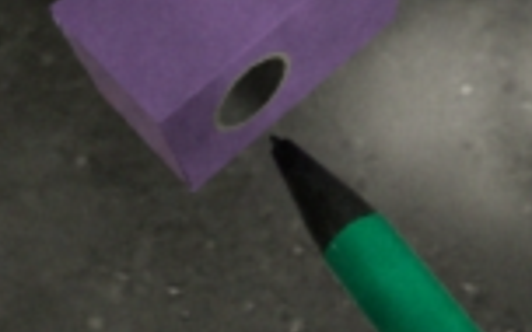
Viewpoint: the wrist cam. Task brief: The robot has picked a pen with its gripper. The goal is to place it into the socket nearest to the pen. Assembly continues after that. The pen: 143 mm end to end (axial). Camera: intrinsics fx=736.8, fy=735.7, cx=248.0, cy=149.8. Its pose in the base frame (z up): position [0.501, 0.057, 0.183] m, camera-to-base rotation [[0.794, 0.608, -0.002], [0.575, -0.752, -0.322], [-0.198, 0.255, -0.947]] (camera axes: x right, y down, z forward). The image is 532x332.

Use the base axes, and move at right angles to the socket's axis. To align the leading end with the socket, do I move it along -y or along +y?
+y
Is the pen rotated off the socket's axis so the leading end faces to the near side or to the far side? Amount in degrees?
far side, 18°
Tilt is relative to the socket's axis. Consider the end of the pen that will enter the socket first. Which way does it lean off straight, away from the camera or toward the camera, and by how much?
Away from the camera, 18°
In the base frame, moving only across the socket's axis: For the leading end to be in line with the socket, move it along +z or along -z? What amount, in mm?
-z, 1.0 mm
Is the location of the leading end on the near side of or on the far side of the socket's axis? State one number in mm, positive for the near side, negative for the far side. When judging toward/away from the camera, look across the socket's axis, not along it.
0.3
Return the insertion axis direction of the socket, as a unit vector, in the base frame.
[-0.93, 0.00, -0.37]
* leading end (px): (272, 136)
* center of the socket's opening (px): (252, 92)
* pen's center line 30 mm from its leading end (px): (380, 272)
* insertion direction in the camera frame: [-0.66, -0.66, 0.36]
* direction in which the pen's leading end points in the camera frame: [-0.47, -0.63, 0.62]
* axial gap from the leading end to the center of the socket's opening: 8.0 mm
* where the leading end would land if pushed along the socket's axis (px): (239, 104)
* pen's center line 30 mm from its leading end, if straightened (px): (410, 270)
